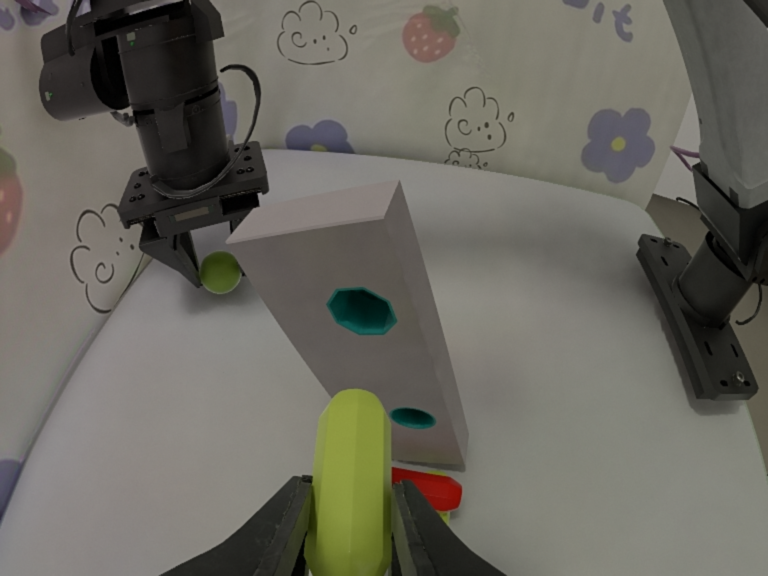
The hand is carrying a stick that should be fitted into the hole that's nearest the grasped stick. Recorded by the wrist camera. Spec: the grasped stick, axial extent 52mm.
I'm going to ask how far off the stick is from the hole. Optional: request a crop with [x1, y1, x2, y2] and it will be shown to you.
[100, 136, 540, 576]
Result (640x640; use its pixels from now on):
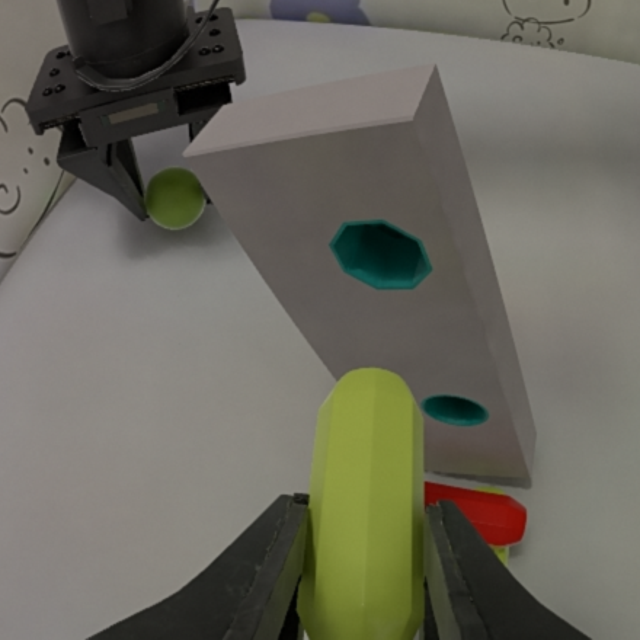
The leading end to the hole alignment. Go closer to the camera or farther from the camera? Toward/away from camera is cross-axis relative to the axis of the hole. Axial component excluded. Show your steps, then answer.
Leading end at [372, 384], hole at [380, 257]
Gap along the axis ≈ 24.2 mm
Pushed straight in, it lands at [401, 291]
Its miss has a component of 25.9 px farther from the camera
Scale that way ≈ 2.83 px/mm
Offset = 25.9 / 2.83 = 9.2 mm
Answer: Closer
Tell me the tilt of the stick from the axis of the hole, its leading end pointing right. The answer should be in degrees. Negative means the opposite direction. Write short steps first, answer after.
Leading end at [372, 384]
30 mm back along its center line: [364, 529]
If it were straight, that would be at [328, 527]
The difference has a component of 33.6 px right
At about 5.89 px/mm, that's 33.6 / 5.89 = 5.7 mm
Its tail end leans asin(5.7 / 30) = 11° that way, so its leading end points left
Answer: -11
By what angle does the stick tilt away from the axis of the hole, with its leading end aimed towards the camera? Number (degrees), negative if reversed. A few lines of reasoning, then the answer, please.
If it were straight, the stick would be seen about 64° from end-on
It's seen about 57° from end-on
Its tail end leans 64 - 57 = 7° closer to the camera, so its leading end points farther from the camera
Answer: -7
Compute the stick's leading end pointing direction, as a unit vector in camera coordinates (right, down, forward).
[0.01, -0.64, 0.77]
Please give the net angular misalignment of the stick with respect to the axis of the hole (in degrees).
13°
